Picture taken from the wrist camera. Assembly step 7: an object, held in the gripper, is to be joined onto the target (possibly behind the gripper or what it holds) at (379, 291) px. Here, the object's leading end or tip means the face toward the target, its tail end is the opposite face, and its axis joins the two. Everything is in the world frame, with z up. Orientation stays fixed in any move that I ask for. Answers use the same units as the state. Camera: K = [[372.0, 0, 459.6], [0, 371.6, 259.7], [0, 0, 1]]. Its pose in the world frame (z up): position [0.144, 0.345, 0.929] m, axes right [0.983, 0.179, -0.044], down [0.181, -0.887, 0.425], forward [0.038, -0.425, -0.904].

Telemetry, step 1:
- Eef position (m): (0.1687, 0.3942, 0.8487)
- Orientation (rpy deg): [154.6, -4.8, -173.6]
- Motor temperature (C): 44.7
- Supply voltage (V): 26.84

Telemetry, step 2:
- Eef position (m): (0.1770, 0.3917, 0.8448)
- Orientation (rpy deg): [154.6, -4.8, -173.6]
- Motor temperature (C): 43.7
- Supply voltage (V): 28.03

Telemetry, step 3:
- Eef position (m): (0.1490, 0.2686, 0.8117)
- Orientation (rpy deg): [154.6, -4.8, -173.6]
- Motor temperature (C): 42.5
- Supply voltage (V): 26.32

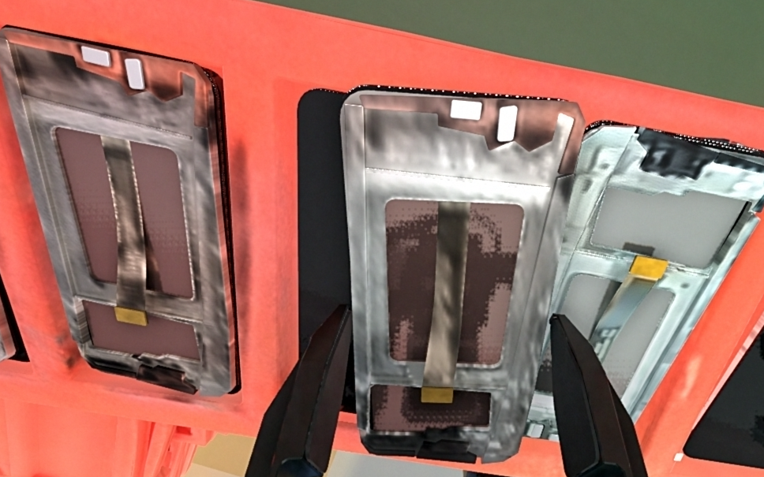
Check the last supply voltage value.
26.32 V
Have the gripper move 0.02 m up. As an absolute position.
(0.1490, 0.2686, 0.8317)
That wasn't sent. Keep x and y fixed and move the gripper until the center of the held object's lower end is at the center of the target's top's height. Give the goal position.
(0.1490, 0.2686, 0.7882)
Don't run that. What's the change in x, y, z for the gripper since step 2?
(-0.0280, -0.1231, -0.0331)
